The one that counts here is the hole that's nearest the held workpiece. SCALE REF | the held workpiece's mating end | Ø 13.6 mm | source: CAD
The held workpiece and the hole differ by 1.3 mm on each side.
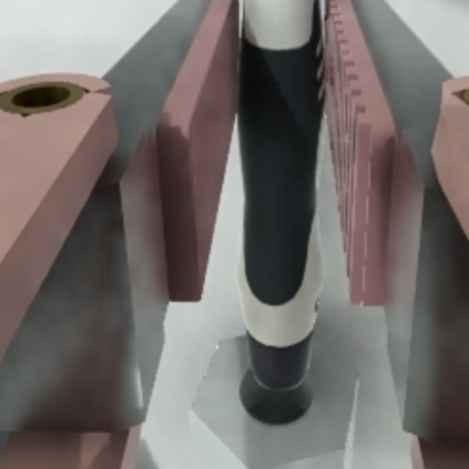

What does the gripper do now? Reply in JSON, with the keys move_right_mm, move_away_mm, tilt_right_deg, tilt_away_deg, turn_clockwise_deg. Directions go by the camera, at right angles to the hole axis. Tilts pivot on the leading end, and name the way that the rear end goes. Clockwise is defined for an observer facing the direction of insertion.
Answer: {"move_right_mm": -0.5, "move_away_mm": 0.5, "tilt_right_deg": 0, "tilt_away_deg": -4, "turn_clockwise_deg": 0}

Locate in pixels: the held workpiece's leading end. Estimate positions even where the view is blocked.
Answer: [279, 376]

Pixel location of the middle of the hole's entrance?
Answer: [276, 389]

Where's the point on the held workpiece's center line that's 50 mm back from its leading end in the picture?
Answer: [280, 165]

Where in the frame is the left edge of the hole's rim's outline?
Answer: [238, 389]

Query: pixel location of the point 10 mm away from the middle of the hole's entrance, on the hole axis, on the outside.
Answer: [276, 356]

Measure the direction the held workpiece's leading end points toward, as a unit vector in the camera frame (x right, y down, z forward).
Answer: [0.00, 0.92, 0.38]

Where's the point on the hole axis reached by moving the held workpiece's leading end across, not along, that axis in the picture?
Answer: [276, 374]

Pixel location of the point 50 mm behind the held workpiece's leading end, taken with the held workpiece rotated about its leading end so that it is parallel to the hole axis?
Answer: [280, 175]

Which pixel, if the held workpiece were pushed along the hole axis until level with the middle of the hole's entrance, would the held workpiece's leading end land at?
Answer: [279, 391]
